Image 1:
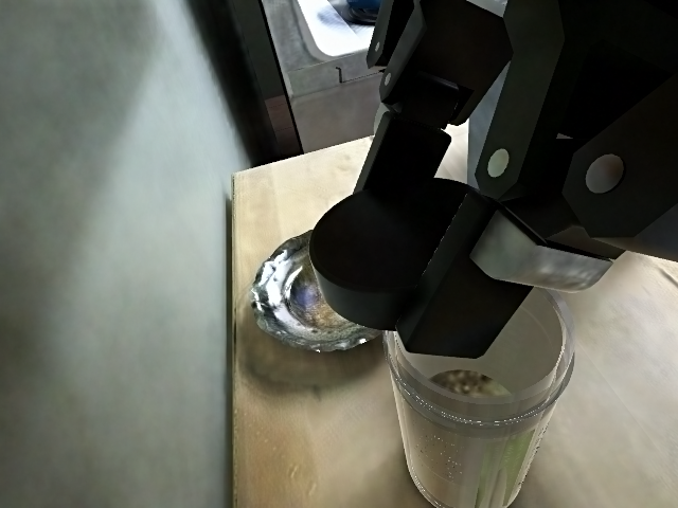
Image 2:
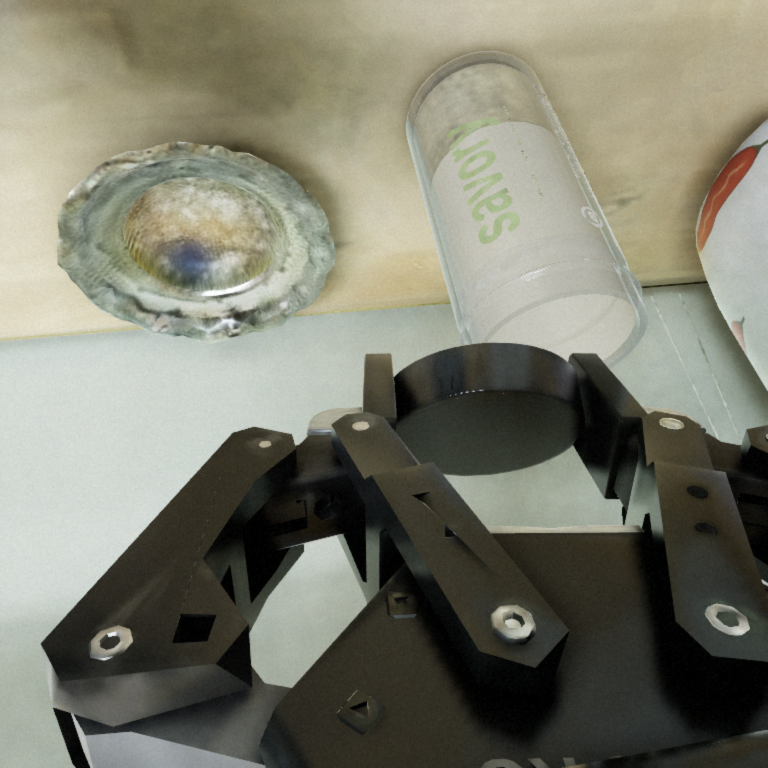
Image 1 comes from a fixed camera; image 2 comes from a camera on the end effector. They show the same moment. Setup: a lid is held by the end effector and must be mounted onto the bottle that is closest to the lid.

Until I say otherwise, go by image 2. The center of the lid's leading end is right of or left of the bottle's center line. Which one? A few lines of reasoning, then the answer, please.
Leading end at [479, 395], bottle at [558, 347]
Gap along the axis ≈ 5.3 mm
Pushed straight on, it lands at [474, 379]
Its miss has a component of 88.9 px left
Scale that way ≈ 3.88 px/mm
Offset = 88.9 / 3.88 = 22.9 mm
Answer: Left
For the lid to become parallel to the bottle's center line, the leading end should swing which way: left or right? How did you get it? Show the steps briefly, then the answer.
Leading end at [479, 395]
10 mm back along its center line: [483, 429]
If it were straight, that would be at [488, 428]
The difference has a component of 4.9 px left
At about 3.93 px/mm, that's 4.9 / 3.93 = 1.2 mm
Its back end leans asin(1.2 / 10) = 7° that way, so its leading end points right
Answer: Left
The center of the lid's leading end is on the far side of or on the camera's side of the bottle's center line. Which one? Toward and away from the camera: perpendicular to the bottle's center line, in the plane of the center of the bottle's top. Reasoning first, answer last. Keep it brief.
Image 2: leading end at [479, 395], bottle at [558, 347]
Image 1: leading end at [406, 261], bottle at [474, 318]
Let g be the gap along the axis, d the offset away from image 2's camera, and s the offset to the right in image 2
s ≈ -22.9 mm
In image 2 it looks 5.0 mm out along the axis: 0.86 g + 0.52 d + 0.04 s = 5.0
In image 1 it looks 13.3 mm out along the axis: 0.59 g - 0.62 d - 0.52 s = 13.3
Solving: g = 5.2 mm, d = 2.7 mm
Answer: Far side
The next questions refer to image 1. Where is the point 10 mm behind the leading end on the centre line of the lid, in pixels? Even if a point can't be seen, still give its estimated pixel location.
[400, 233]
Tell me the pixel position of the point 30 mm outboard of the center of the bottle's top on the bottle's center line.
[481, 231]
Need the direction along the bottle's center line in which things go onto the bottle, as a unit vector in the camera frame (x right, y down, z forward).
[0.18, 0.70, 0.69]
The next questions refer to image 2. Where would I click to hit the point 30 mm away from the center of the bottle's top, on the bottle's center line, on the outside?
[596, 451]
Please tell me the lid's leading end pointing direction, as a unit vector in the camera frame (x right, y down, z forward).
[-0.03, -0.86, 0.51]
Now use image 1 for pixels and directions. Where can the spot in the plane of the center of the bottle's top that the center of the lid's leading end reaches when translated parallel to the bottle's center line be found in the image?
[407, 273]
